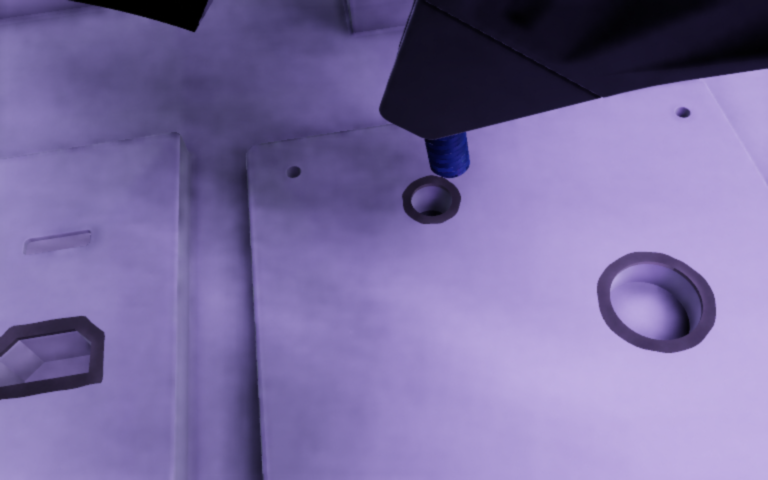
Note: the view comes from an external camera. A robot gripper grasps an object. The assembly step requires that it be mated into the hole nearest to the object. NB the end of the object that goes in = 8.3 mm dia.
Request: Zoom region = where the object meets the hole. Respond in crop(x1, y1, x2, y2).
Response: crop(390, 120, 500, 230)
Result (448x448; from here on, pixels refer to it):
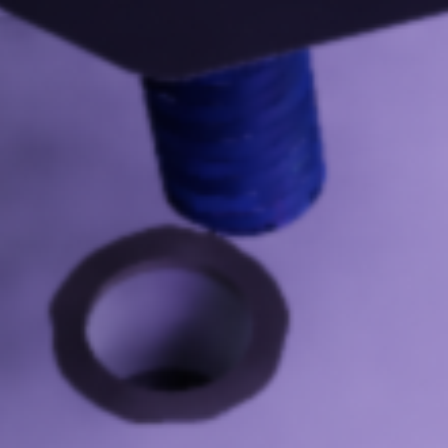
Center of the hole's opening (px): [169, 324]
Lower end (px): [244, 180]
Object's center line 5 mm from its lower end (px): [233, 113]
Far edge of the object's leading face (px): [245, 118]
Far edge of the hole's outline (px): [171, 258]
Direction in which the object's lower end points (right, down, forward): [0.19, 0.56, 0.81]
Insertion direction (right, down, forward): [0.05, 0.56, 0.83]
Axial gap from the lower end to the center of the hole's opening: 10.1 mm
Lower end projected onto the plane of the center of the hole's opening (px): [240, 304]
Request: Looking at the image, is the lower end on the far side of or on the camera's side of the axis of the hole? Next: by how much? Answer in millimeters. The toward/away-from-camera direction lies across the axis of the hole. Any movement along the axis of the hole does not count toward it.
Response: 1.4 mm to the far side
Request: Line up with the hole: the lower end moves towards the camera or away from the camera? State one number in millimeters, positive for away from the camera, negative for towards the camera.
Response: -1.4
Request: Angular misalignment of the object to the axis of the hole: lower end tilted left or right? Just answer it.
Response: Right
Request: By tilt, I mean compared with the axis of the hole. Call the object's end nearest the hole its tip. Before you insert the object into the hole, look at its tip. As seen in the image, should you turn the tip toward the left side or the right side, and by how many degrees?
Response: The left side, 8 degrees
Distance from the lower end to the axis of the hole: 3.9 mm
